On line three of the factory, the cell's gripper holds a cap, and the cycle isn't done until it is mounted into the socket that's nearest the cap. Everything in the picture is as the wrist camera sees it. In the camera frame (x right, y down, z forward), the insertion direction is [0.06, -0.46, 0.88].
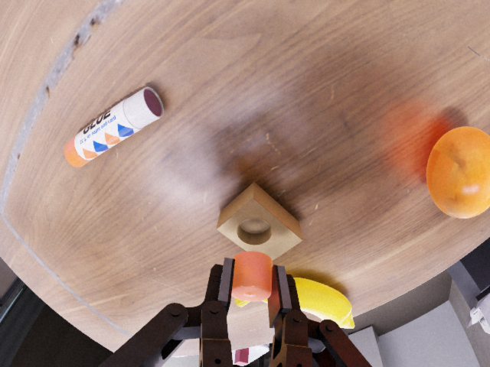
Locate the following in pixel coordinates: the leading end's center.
(252, 261)
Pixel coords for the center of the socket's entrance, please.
(254, 232)
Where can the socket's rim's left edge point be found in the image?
(236, 231)
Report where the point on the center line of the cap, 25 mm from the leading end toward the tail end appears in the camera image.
(249, 294)
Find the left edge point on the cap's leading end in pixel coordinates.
(232, 260)
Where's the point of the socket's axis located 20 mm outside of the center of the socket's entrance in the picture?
(253, 249)
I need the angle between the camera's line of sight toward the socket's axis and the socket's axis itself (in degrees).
40 degrees
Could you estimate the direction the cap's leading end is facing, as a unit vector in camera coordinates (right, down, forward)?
[0.08, -0.64, 0.76]
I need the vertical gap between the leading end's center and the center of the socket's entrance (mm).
32.3 mm
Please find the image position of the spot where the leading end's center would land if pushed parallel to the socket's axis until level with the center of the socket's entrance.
(253, 232)
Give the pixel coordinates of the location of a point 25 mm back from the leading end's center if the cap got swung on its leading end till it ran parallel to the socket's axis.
(251, 290)
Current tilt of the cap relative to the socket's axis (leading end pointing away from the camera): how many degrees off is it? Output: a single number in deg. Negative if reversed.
-12
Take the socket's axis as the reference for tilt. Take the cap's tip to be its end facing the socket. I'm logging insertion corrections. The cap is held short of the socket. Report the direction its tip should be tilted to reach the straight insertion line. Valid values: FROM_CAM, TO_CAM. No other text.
FROM_CAM
